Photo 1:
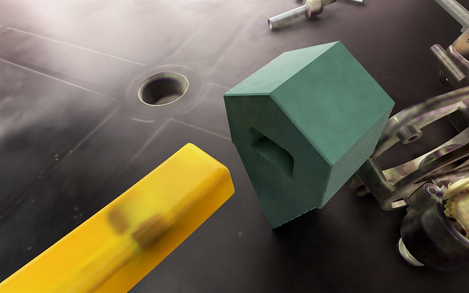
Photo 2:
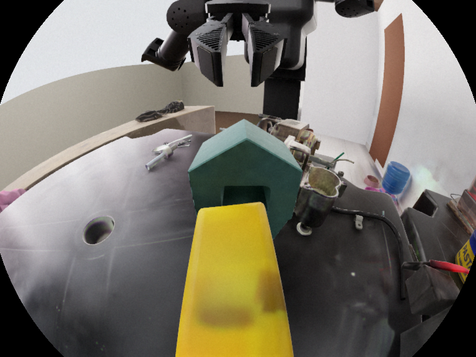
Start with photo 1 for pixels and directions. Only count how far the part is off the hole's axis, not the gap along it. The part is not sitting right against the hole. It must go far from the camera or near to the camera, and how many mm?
Far from the camera, by 6.4 mm.
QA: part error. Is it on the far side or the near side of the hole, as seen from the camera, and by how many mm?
Near side, 6.4 mm
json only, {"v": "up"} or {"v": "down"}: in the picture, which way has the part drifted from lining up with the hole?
{"v": "up"}
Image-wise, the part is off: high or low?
High
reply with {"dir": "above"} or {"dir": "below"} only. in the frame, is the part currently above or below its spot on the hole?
{"dir": "above"}
